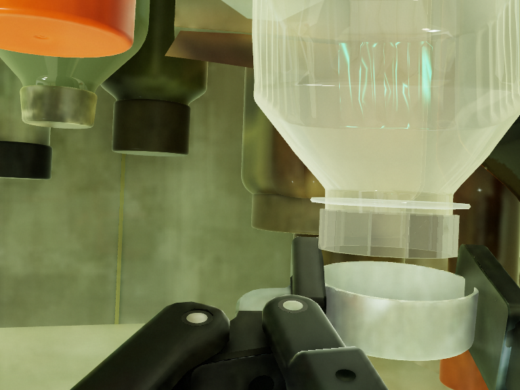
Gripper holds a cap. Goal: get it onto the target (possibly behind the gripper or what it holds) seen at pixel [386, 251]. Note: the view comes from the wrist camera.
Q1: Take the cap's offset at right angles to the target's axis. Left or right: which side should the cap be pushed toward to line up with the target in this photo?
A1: left
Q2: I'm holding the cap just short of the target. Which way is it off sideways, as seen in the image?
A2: Right.
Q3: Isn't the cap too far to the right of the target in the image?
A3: Yes
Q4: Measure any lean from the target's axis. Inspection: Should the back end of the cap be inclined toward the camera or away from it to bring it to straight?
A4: The back end should be inclined 6.5° toward the camera.
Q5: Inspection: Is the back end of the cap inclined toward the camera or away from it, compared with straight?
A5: The back end is inclined 6.5° away from the camera.
